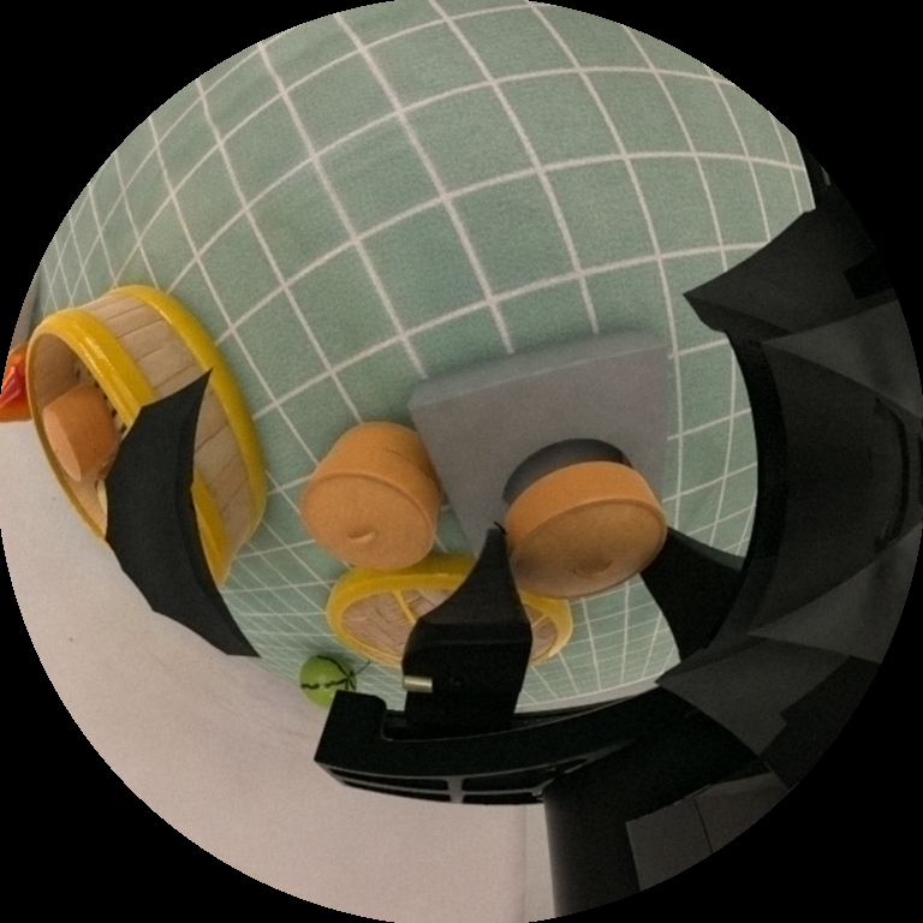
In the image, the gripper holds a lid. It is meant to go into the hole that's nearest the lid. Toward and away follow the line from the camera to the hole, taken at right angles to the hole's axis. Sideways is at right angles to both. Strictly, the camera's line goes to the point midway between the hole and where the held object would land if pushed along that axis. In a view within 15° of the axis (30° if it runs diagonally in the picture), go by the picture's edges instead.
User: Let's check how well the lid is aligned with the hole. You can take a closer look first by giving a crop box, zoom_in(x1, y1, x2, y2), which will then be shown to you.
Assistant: zoom_in(420, 320, 700, 600)
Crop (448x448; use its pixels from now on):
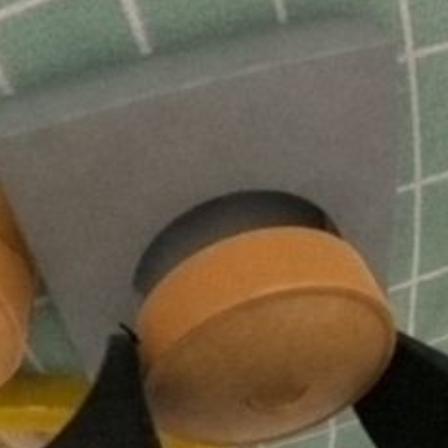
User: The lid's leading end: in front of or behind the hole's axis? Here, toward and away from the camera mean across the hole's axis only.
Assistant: in front
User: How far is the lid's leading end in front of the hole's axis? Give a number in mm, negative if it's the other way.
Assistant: +3.9
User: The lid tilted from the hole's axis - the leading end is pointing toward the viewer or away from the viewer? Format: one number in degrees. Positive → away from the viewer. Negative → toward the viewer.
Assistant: -2.9
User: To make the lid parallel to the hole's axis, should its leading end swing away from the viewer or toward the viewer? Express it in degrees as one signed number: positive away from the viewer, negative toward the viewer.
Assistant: +2.9
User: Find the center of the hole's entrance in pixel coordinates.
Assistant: (242, 286)
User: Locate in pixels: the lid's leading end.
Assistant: (256, 325)
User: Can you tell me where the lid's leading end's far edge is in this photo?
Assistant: (275, 386)
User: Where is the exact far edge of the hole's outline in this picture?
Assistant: (263, 351)
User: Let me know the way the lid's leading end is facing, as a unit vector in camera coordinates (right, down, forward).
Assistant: [0.02, -0.61, 0.80]
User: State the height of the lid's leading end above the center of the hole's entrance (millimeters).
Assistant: 19.1
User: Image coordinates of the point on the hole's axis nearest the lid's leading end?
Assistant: (258, 335)
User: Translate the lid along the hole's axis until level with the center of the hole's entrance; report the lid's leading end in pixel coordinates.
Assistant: (240, 276)
